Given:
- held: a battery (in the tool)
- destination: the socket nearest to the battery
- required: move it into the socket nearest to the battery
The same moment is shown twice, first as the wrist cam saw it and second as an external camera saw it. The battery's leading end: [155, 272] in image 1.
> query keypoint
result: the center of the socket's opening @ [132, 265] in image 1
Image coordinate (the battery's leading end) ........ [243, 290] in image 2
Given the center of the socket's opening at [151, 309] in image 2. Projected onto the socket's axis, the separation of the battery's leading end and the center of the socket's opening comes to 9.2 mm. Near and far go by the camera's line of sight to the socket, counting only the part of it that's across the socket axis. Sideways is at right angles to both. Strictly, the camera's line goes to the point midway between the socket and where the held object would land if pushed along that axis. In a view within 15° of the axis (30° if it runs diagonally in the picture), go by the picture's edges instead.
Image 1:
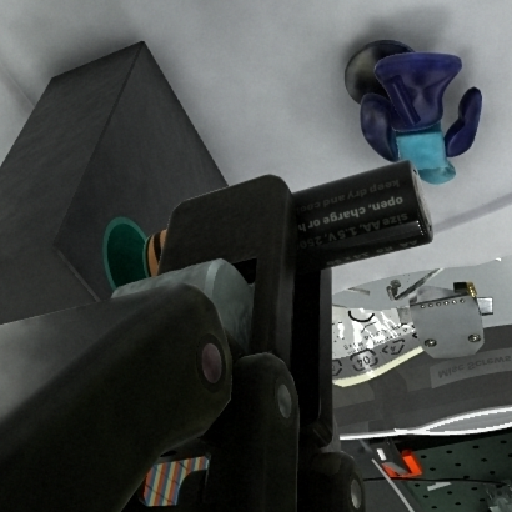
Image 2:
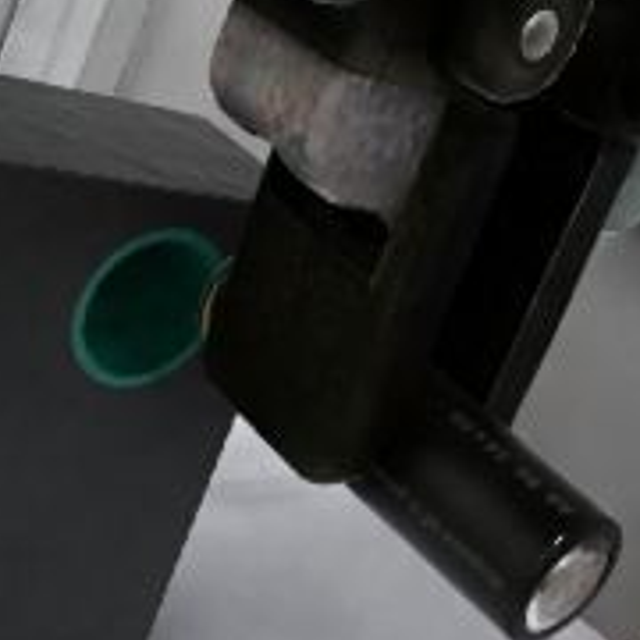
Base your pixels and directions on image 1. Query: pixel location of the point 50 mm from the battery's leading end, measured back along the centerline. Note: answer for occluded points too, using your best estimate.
[419, 200]
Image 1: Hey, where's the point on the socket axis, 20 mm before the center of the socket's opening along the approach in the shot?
[219, 241]
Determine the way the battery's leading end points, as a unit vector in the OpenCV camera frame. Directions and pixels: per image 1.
[-0.90, 0.25, 0.37]
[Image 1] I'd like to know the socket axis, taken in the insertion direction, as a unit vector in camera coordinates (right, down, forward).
[-0.89, 0.24, 0.38]
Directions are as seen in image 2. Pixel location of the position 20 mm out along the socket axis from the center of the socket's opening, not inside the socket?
[249, 408]
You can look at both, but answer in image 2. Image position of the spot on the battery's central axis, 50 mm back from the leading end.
[566, 582]
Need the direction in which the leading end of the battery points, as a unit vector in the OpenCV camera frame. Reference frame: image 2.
[-0.72, -0.52, 0.46]
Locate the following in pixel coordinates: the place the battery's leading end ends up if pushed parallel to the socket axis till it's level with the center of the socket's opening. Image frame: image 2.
[198, 249]
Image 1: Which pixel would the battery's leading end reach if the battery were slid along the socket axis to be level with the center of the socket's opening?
[114, 282]
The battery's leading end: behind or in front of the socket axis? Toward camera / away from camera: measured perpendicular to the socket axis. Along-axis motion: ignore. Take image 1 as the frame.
In front
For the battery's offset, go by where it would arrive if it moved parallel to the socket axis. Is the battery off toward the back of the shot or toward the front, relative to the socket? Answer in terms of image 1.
Toward the front
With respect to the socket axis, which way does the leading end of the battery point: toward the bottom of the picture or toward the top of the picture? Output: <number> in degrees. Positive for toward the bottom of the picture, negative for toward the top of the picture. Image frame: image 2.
-1
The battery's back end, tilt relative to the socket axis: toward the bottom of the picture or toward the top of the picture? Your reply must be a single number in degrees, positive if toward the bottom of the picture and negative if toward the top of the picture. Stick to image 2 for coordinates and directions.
1
